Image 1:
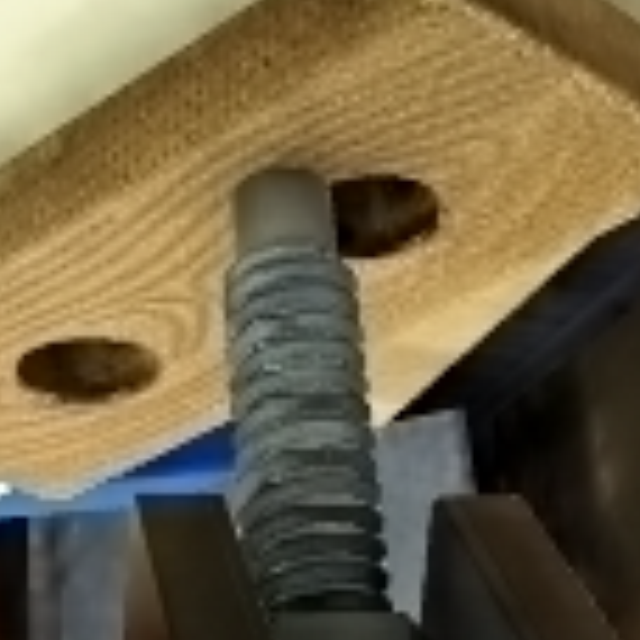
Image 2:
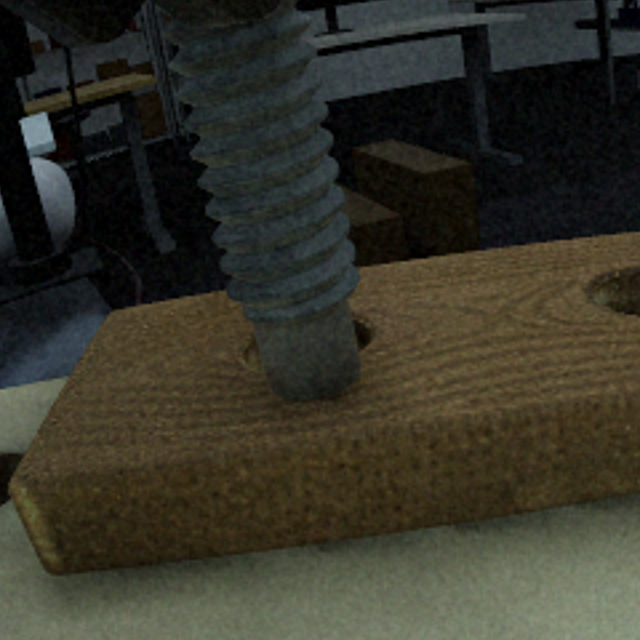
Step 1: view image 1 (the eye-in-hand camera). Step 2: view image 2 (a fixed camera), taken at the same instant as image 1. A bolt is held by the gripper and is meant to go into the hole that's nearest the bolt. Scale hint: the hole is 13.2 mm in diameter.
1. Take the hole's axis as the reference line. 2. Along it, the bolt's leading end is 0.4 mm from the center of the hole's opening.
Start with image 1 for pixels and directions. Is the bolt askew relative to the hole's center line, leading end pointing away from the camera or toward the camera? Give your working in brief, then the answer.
If it were straight, the bolt would be seen about 59° from end-on
It's seen about 56° from end-on
Its back end leans 59 - 56 = 3° toward the camera, so its leading end points away from the camera
=> Away
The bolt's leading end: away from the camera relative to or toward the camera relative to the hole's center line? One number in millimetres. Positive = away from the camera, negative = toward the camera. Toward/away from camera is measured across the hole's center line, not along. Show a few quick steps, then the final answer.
Image 1: leading end at [280, 191], hole at [366, 218]
Image 2: leading end at [315, 378], hole at [305, 340]
Let g be the gap along the axis, d the offset away from image 1's camera, and s the offset to the right in image 1
s ≈ -7.1 mm
In image 1 it looks -3.2 mm out along the axis: 0.86 g + 0.51 d + 0.01 s = -3.2
In image 2 it looks 0.2 mm across the axis (right is positive): 0.71 d - 0.7 s = 0.2
Solving: g = 0.3 mm, d = -6.7 mm
=> -6.7
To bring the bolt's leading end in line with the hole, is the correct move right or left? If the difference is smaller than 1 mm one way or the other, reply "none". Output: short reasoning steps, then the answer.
Leading end at [280, 191], hole at [366, 218]
Gap along the axis ≈ 0.4 mm
Pushed straight in, it lands at [279, 187]
Its miss has a component of 82.6 px left
Scale that way ≈ 11.64 px/mm
Offset = 82.6 / 11.64 = 7.1 mm
=> Right
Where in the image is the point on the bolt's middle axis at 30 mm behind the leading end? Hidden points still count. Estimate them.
[309, 511]
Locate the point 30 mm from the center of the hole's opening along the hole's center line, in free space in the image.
[403, 536]
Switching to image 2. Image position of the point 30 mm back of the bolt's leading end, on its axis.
[239, 42]
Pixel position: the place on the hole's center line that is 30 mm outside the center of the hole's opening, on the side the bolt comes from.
[249, 40]
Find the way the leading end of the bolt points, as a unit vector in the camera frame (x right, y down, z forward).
[0.16, 0.83, 0.54]
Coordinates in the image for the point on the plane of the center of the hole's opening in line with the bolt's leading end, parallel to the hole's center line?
[316, 382]
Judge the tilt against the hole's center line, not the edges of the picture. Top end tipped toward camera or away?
toward
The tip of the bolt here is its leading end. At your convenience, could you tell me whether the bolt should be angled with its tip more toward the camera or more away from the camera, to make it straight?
Toward
